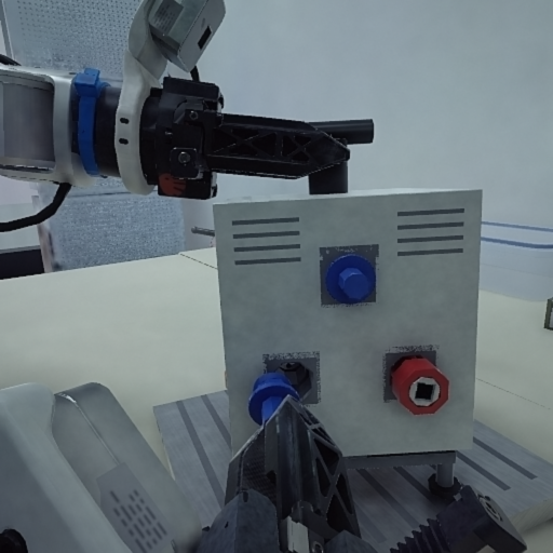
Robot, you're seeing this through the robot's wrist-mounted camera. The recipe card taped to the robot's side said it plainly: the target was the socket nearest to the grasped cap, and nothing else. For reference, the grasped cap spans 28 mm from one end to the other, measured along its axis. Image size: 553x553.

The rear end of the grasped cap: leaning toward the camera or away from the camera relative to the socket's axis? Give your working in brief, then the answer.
Leading end at (272, 386)
10 mm back along its center line: (273, 399)
If it were straight, that would be at (272, 396)
The difference has a component of 3.5 px away from the camera
At about 2.06 px/mm, that's 3.5 / 2.06 = 1.7 mm
Its rear end leans asin(1.7 / 10) = 10° that way, so its leading end points toward the camera
=> away
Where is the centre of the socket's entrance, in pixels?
(292, 381)
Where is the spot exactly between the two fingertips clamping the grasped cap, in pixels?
(279, 415)
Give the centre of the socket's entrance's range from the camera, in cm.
21.9 cm
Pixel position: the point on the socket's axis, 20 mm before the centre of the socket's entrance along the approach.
(294, 401)
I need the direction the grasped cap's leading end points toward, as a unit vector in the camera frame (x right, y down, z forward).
[-0.08, -0.36, 0.93]
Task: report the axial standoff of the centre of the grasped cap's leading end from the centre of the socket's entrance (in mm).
4.9
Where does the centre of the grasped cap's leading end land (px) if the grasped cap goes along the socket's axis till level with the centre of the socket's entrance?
(271, 381)
